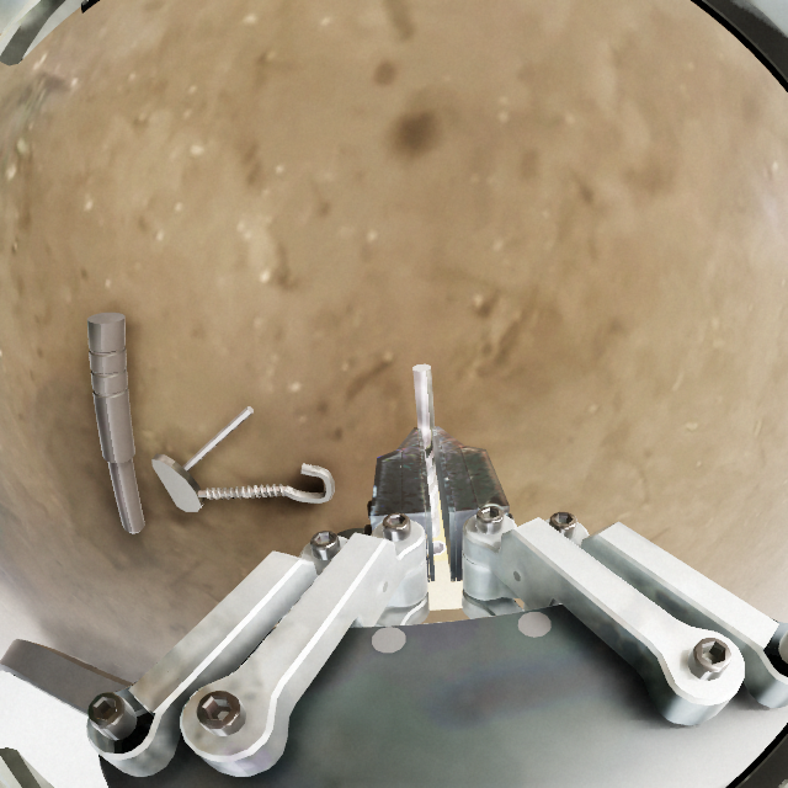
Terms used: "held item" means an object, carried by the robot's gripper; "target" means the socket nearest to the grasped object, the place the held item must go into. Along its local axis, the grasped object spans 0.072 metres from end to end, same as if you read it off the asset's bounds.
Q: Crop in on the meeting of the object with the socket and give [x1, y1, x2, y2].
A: [360, 450, 490, 580]
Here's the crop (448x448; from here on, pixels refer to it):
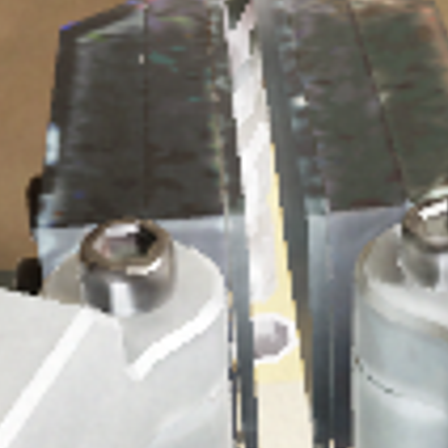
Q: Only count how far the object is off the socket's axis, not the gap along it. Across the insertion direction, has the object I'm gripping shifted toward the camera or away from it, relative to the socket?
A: It has shifted toward the camera.
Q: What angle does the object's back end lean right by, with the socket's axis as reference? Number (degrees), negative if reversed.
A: +6
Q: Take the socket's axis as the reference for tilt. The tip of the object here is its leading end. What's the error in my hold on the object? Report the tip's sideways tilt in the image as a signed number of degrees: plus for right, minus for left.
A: -6°
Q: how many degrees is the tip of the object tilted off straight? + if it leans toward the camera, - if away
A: -3°
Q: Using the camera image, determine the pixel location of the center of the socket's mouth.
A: [262, 338]
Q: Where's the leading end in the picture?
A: [253, 286]
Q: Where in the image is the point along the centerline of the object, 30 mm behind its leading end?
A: [240, 89]
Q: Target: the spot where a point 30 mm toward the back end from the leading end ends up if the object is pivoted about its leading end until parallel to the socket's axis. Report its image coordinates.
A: [209, 86]
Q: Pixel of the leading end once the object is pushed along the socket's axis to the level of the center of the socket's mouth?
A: [266, 348]
